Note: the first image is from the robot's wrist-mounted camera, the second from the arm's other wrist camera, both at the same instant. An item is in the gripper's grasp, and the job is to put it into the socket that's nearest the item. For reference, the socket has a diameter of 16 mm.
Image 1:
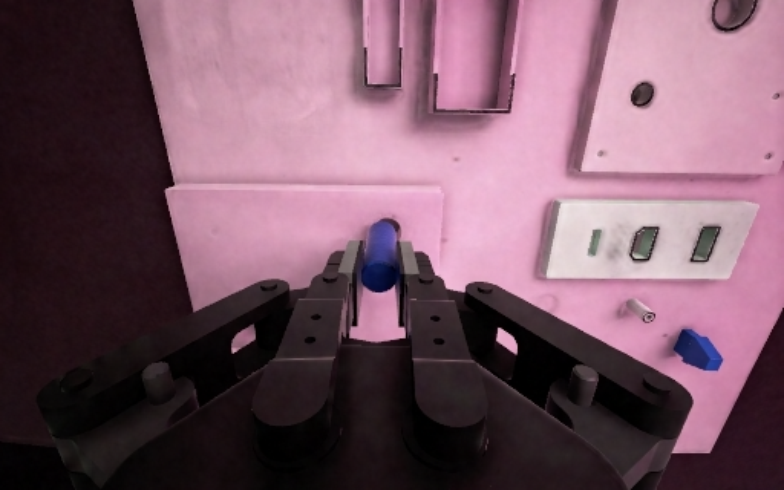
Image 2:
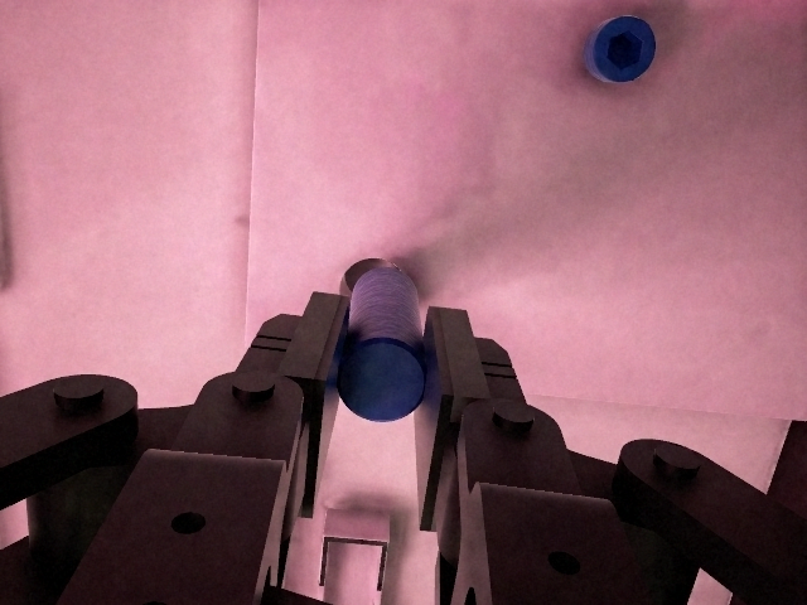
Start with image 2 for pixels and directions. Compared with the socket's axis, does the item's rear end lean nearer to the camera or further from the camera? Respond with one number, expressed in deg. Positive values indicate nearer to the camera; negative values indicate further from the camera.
2
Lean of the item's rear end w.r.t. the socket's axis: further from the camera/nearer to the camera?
nearer
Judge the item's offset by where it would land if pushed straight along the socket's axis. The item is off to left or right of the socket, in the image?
Right
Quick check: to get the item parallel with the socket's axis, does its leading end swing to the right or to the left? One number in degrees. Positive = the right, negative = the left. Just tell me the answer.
0
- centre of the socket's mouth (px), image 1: (386, 232)
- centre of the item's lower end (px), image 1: (381, 233)
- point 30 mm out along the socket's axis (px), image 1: (386, 253)
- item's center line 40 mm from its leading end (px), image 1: (379, 268)
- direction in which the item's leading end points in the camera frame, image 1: [0.00, -0.41, 0.91]
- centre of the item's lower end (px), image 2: (385, 297)
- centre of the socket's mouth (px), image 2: (373, 291)
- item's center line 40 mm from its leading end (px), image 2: (383, 362)
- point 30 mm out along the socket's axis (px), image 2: (369, 338)
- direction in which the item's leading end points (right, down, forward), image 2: [-0.02, -0.29, 0.96]
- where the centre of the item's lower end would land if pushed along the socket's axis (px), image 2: (385, 293)
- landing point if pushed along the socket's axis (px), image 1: (382, 231)
